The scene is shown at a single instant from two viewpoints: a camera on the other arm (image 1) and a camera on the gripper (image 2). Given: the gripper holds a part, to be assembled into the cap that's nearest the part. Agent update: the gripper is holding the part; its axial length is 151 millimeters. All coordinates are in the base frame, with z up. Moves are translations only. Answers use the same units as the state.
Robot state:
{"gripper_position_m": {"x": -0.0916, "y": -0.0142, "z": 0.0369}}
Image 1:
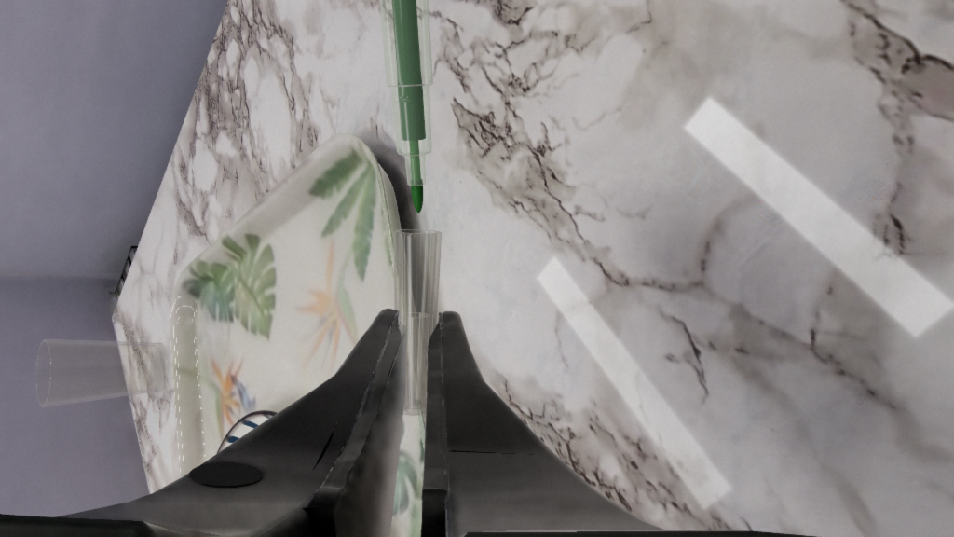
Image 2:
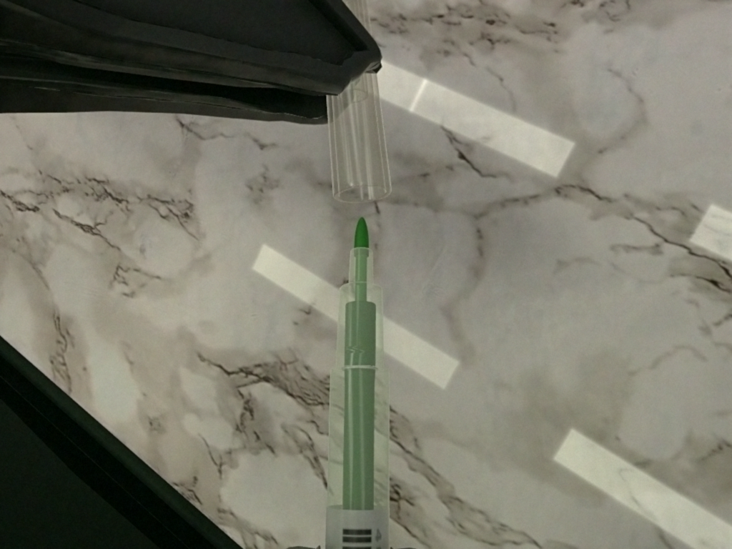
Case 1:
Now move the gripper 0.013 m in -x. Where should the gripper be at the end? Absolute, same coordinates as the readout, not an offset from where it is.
{"x": -0.1046, "y": -0.0142, "z": 0.0369}
